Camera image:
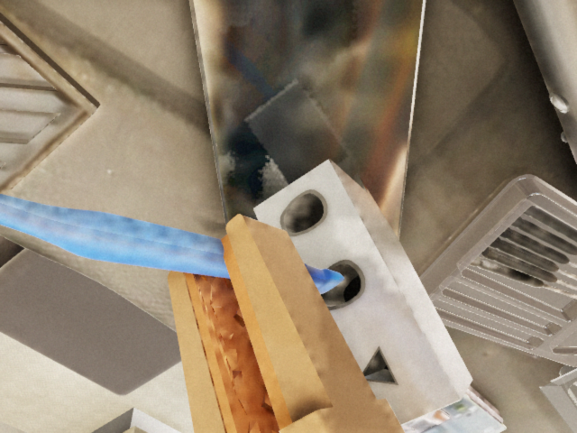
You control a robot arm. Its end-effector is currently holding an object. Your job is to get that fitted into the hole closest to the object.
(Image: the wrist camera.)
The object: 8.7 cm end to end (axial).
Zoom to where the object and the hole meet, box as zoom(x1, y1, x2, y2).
zoom(270, 240, 370, 340)
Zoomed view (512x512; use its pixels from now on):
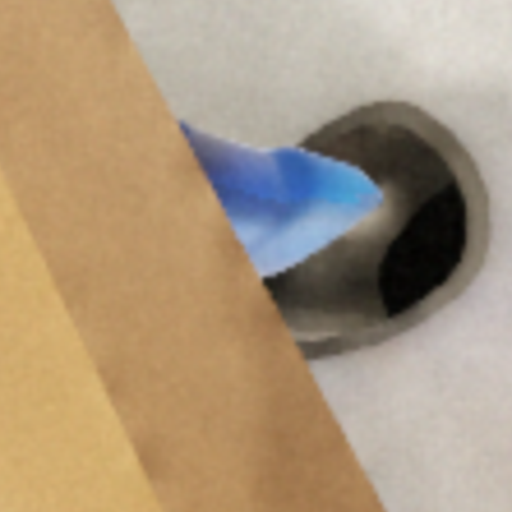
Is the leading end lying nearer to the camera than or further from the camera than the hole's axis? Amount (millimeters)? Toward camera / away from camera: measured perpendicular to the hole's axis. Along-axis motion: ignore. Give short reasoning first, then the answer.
Leading end at x=328, y=228, hole at x=348, y=234
Gap along the axis ≈ 1.9 mm
Pushed straight in, it lands at x=340, y=230
Its miss has a component of 8.7 px further from the camera
Scale that way ≈ 18.16 px/mm
Offset = 8.7 / 18.16 = 0.5 mm
Answer: 0.5 mm further
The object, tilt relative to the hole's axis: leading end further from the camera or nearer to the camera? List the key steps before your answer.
Leading end at x=328, y=228
10 mm back along its center line: x=220, y=206
If it were straight, that would be at x=255, y=213
The difference has a component of 36.9 px further from the camera
At about 19.33 px/mm, that's 36.9 / 19.33 = 1.9 mm
Its tail end leans asin(1.9 / 10) = 11° that way, so its leading end points nearer to the camera
Answer: nearer
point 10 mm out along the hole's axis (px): x=278, y=220
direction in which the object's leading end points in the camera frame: [0.60, 0.22, 0.77]
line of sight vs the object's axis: 31°
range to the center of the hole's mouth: 12.0 cm
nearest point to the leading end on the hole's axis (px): x=336, y=232
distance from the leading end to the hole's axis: 0.5 mm
